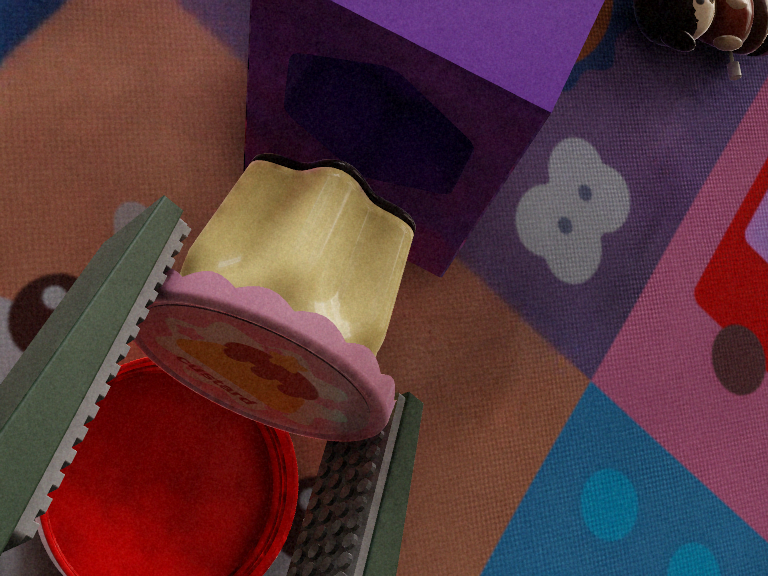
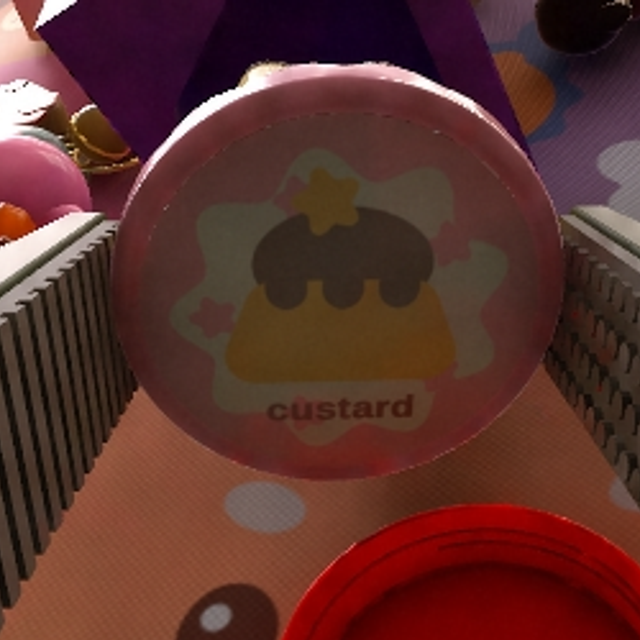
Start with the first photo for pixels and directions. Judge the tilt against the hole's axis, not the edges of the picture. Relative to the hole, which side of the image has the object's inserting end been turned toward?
Left

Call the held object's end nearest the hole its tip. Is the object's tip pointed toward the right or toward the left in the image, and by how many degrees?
Toward the left, 3°

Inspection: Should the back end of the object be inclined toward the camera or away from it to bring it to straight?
The back end should be inclined 7° away from the camera.
